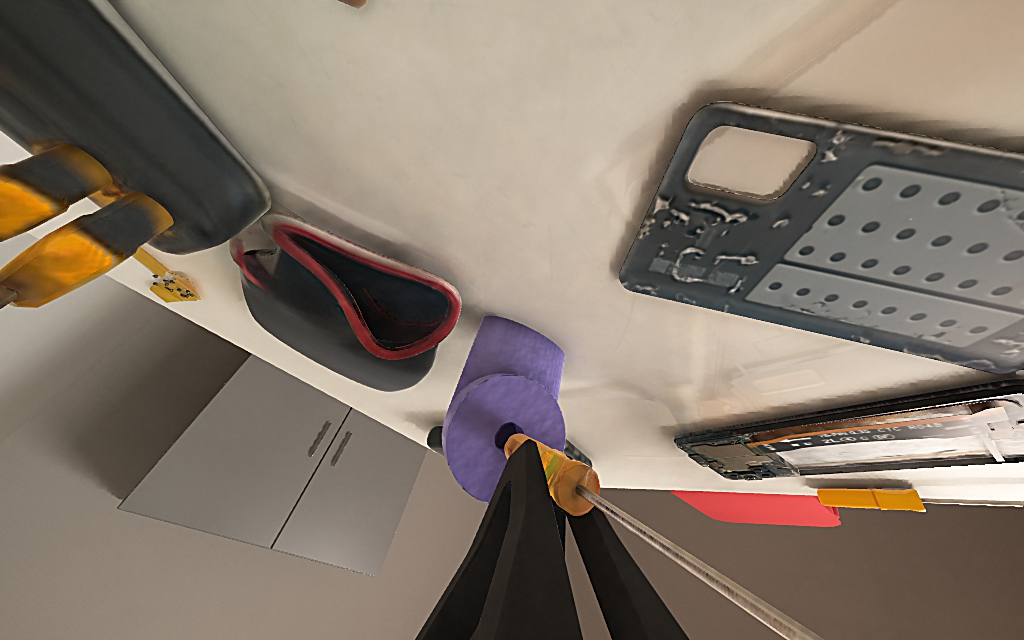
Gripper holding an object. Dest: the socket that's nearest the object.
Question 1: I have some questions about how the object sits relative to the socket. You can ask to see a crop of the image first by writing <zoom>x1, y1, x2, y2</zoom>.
<zoom>470, 400, 570, 500</zoom>
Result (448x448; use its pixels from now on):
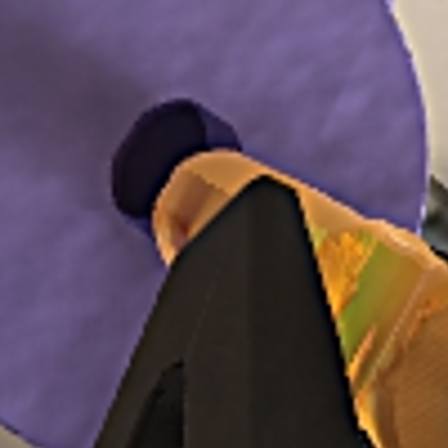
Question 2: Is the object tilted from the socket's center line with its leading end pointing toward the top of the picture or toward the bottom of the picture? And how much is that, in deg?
down, 0.7 degrees
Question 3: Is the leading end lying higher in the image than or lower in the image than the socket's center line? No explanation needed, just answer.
lower
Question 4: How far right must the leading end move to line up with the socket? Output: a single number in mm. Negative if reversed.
-3
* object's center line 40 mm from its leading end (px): (393, 337)
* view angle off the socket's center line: 22.0 degrees
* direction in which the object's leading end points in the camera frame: [-0.32, 0.13, 0.94]
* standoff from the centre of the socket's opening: 1 mm
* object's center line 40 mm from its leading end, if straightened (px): (391, 345)
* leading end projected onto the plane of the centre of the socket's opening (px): (205, 209)
